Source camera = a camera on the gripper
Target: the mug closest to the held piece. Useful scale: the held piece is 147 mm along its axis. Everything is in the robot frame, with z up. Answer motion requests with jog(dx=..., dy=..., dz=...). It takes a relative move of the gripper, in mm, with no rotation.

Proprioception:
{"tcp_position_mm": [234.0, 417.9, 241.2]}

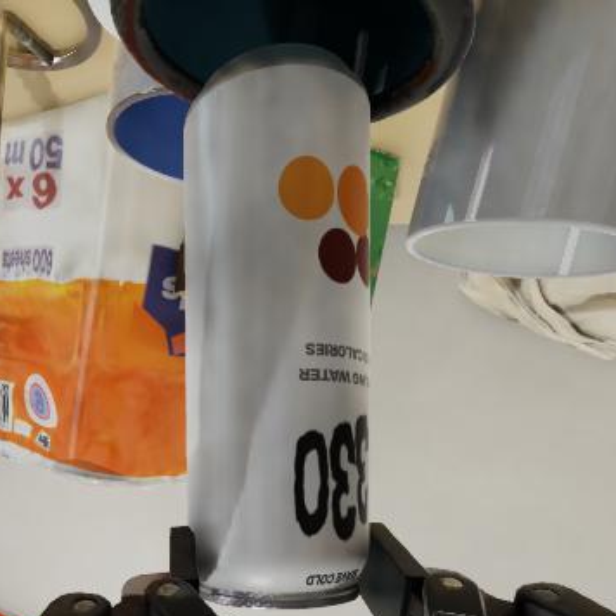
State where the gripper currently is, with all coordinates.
[234.0, 417.9, 241.2]
